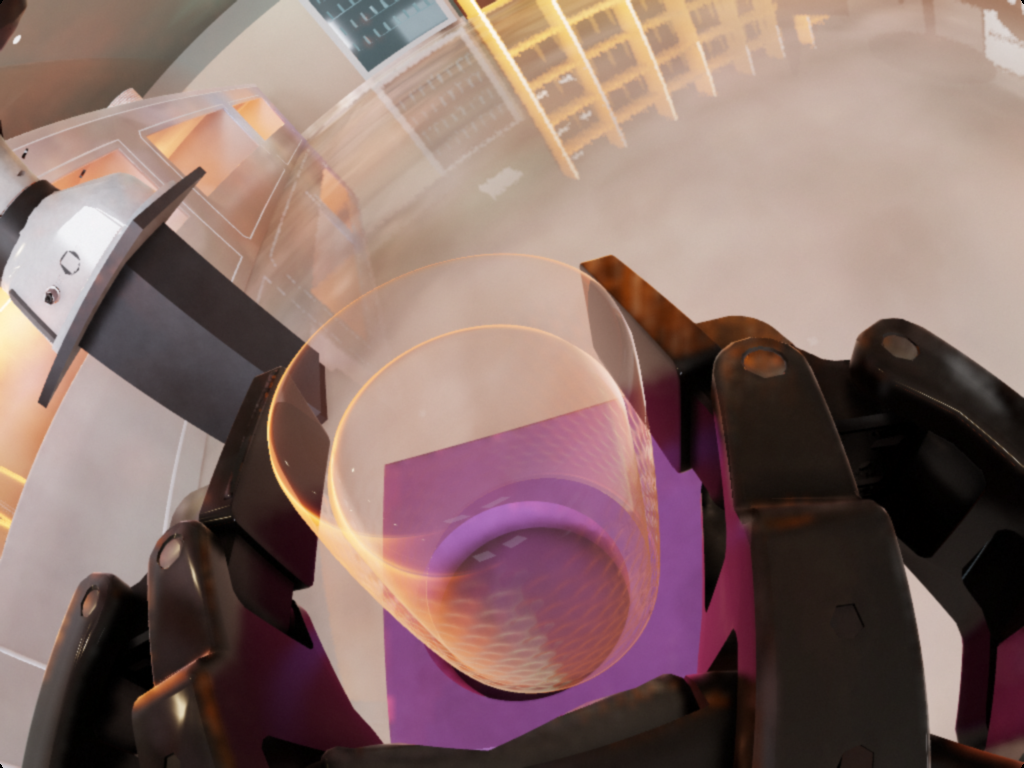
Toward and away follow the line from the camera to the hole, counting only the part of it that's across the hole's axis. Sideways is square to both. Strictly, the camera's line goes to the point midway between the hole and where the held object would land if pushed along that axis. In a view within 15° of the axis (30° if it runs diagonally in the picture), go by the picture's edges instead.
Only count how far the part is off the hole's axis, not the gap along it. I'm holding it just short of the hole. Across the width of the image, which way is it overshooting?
To the right.
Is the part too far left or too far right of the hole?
right
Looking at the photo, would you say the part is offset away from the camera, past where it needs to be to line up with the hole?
No
